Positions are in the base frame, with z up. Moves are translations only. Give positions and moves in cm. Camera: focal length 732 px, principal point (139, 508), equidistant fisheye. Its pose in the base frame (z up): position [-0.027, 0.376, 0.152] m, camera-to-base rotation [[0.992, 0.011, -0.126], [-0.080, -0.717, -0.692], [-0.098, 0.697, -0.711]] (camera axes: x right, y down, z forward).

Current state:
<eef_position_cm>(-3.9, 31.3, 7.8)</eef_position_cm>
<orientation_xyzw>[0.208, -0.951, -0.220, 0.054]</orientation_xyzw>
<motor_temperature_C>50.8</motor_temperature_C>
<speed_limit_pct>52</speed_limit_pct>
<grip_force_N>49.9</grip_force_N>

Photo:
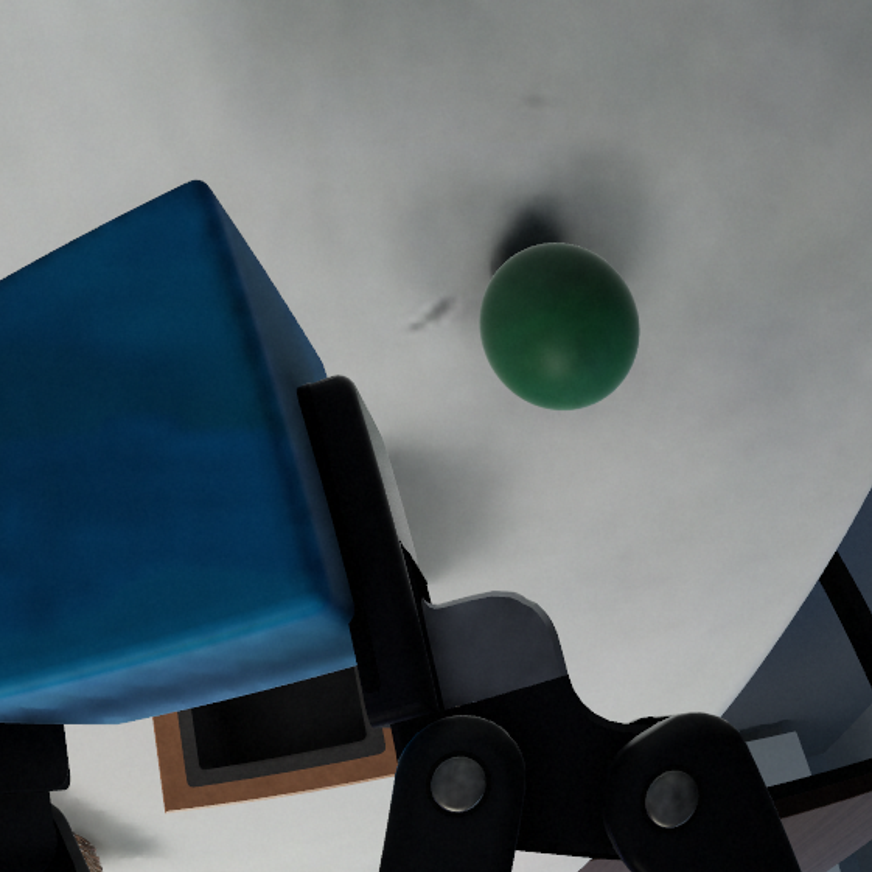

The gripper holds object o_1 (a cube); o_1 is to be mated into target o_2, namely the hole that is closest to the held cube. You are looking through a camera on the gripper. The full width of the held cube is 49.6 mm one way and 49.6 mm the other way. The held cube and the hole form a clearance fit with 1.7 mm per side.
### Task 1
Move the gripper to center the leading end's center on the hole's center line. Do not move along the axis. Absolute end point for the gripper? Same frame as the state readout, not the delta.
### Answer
(-6.5, 29.9, 8.3)
